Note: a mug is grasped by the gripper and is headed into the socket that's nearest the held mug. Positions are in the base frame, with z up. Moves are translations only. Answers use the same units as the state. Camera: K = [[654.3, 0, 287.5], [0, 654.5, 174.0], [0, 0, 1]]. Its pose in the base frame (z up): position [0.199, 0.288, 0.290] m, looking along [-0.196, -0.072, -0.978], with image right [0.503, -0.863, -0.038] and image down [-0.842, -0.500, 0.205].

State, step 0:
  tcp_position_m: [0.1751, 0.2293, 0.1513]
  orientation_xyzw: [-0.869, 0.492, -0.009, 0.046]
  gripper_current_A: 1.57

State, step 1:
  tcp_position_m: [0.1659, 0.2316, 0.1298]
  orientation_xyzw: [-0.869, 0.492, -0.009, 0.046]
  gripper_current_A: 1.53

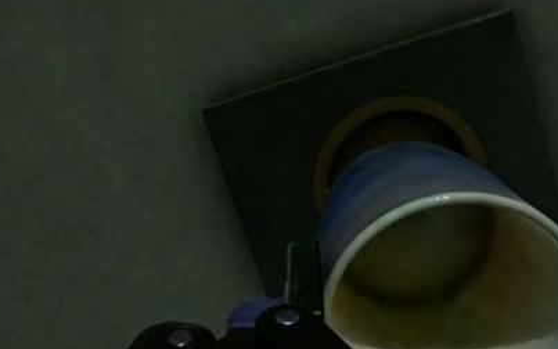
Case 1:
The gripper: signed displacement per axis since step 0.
[-0.0092, 0.0023, -0.0215]
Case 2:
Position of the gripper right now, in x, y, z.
[0.1659, 0.2316, 0.1298]
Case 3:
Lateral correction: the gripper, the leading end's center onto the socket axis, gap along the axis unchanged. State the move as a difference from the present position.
[0.0020, -0.0072, 0.0000]
